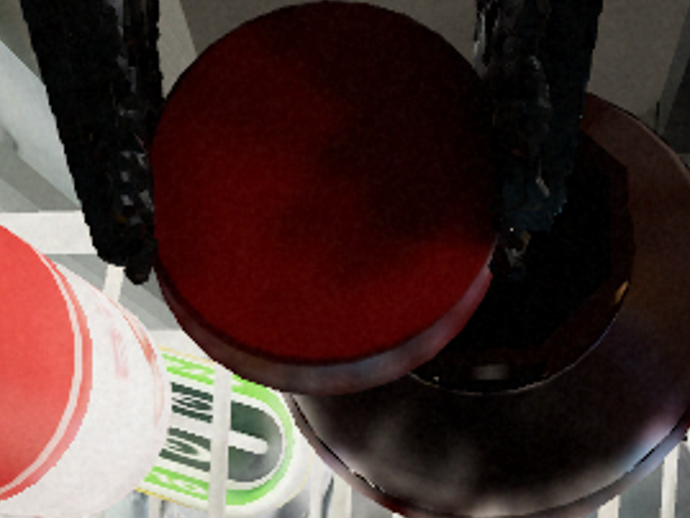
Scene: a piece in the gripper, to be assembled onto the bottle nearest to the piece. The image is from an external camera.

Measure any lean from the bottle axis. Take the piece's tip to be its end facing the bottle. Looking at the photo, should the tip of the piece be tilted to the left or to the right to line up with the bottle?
To the right.
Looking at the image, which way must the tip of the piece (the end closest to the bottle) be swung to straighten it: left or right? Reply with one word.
right
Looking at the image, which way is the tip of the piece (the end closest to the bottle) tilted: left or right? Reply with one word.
left
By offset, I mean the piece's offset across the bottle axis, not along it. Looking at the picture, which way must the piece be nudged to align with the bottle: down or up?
Down
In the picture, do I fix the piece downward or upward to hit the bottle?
Fix it downward in the picture.
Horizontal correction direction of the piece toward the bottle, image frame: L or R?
R
